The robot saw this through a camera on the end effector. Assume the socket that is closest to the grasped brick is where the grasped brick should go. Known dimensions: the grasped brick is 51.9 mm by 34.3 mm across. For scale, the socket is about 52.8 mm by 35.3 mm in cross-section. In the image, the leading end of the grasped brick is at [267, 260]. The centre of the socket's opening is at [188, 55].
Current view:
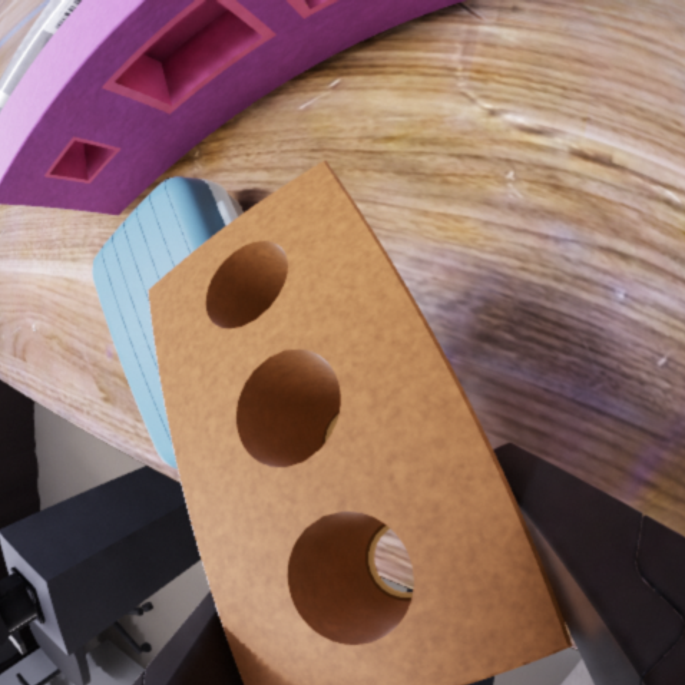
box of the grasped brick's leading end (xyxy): [146, 158, 379, 338]
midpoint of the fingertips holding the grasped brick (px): [371, 525]
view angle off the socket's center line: 39°
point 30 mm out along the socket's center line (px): [201, 97]
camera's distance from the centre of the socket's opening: 20.2 cm
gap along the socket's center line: 118 mm
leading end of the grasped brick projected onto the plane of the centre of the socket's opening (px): [182, 11]
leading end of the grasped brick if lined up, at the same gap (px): [265, 290]
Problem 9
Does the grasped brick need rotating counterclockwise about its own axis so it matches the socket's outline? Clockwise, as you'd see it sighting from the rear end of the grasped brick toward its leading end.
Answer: yes
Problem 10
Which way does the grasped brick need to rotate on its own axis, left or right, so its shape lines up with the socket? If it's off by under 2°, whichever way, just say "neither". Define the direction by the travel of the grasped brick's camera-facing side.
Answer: left
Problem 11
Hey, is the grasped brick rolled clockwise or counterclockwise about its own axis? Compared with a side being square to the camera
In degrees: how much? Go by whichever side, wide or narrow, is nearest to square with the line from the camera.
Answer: 19° counterclockwise
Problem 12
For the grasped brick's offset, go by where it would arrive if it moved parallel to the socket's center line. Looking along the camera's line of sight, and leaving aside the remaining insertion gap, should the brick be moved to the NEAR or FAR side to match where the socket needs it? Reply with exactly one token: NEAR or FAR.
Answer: FAR
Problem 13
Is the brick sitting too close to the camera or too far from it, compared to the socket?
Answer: Too close
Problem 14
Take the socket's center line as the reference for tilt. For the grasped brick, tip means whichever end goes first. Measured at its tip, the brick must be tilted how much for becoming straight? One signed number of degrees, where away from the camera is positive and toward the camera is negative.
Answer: -25°
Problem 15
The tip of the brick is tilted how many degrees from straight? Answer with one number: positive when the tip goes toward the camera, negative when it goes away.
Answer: -25°
